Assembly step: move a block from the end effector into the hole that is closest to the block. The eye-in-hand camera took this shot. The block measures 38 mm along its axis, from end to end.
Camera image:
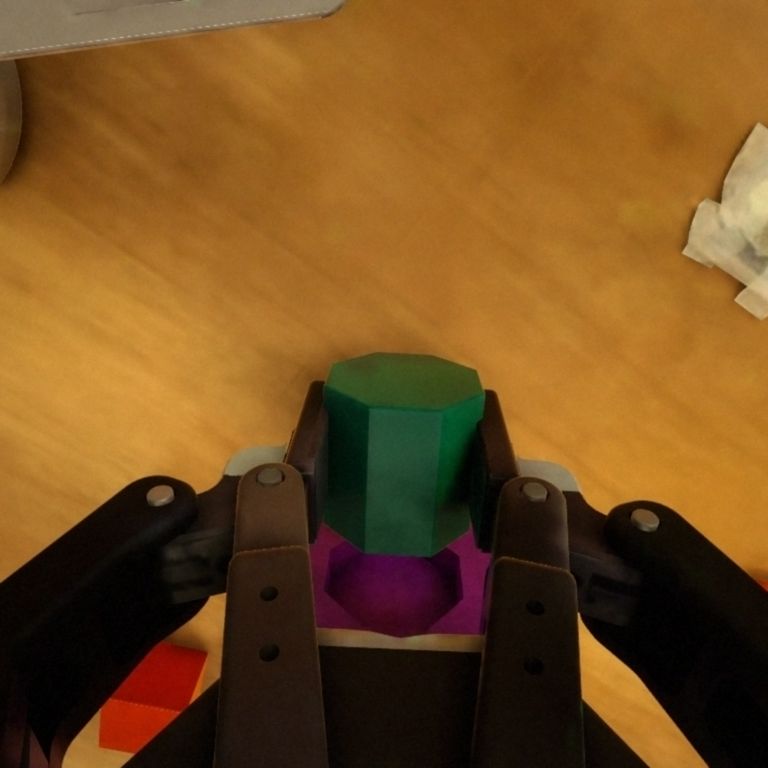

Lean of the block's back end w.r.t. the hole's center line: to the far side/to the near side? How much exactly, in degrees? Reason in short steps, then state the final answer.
If it were straight, the block would be seen about 51° from end-on
It's seen about 56° from end-on
Its back end leans 56 - 51 = 5° to the far side, so its leading end points to the near side
=> Far side, 5°
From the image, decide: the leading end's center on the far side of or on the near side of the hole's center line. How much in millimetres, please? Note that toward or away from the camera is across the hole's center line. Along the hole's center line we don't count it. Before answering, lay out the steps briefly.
Leading end at (397, 510), hole at (395, 572)
Gap along the axis ≈ 21.3 mm
Pushed straight in, it lands at (393, 571)
Its miss has a component of 1.2 px to the far side
Scale that way ≈ 2.63 px/mm
Offset = 1.2 / 2.63 = 0.5 mm
=> Far side, 0.5 mm
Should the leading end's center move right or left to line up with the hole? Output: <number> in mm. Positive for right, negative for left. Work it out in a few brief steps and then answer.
Leading end at (397, 510), hole at (395, 572)
Gap along the axis ≈ 21.3 mm
Pushed straight in, it lands at (393, 571)
Its miss has a component of 1.7 px left
Scale that way ≈ 3.56 px/mm
Offset = 1.7 / 3.56 = 0.5 mm
=> +0.5
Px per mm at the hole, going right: 3.6
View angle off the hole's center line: 45°
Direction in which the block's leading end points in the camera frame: [-0.04, 0.93, 0.36]
